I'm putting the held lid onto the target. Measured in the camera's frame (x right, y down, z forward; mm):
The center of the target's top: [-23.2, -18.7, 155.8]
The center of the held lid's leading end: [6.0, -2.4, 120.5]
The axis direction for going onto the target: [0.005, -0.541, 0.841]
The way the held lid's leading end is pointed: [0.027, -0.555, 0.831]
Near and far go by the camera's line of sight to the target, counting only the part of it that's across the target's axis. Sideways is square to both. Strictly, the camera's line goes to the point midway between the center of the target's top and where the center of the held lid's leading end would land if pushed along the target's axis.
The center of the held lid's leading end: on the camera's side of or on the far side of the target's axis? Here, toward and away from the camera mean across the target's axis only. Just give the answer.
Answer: Camera's side
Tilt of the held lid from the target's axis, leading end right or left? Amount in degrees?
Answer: 1.1° right
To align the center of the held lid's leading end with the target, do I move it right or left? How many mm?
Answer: 28.3 mm left
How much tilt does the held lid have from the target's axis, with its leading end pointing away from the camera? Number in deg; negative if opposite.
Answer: -1.1
